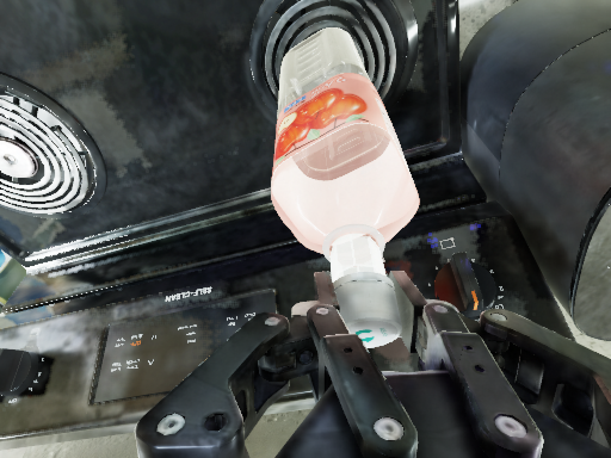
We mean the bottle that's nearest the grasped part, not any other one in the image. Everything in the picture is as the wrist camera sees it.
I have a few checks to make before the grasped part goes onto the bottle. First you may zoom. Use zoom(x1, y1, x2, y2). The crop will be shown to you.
zoom(310, 260, 430, 380)
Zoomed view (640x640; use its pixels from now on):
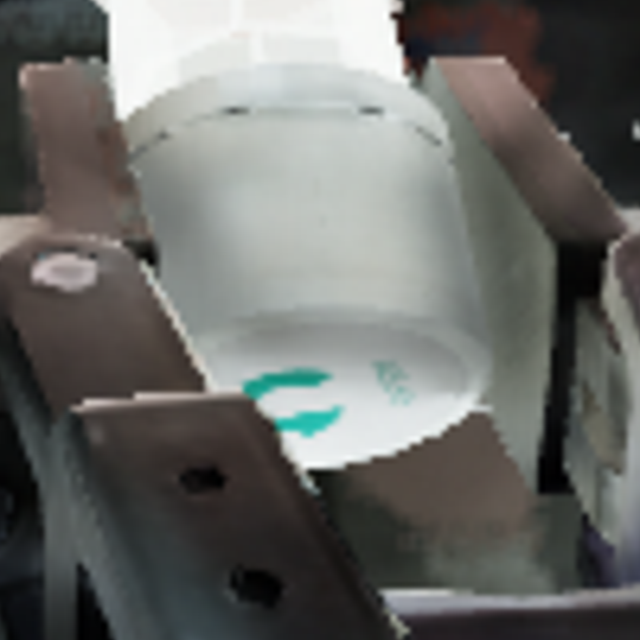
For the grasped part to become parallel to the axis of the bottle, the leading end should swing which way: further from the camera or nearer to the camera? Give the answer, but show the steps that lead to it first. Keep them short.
Leading end at [271, 157]
20 mm back along its center line: [305, 363]
If it were straight, that would be at [303, 354]
The difference has a component of 9.6 px further from the camera
At about 6.27 px/mm, that's 9.6 / 6.27 = 1.5 mm
Its rear end leans asin(1.5 / 20) = 4° that way, so its leading end points nearer to the camera
=> further
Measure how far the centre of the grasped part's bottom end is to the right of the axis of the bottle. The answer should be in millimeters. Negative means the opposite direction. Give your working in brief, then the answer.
Leading end at [271, 157], bottle at [259, 112]
Gap along the axis ≈ 3.6 mm
Pushed straight on, it lands at [265, 125]
Its miss has a component of 4.4 px to the right
Scale that way ≈ 11.08 px/mm
Offset = 4.4 / 11.08 = 0.4 mm
=> 0.4
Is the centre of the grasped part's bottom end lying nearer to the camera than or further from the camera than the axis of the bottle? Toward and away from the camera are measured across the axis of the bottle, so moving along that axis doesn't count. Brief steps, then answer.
Leading end at [271, 157], bottle at [259, 112]
Gap along the axis ≈ 3.6 mm
Pushed straight on, it lands at [265, 125]
Its miss has a component of 13.7 px further from the camera
Scale that way ≈ 6.65 px/mm
Offset = 13.7 / 6.65 = 2.1 mm
=> further
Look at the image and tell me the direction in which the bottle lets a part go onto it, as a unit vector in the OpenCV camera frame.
[-0.02, -0.69, 0.73]
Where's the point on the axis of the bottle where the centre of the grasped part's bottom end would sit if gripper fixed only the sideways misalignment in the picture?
[264, 144]
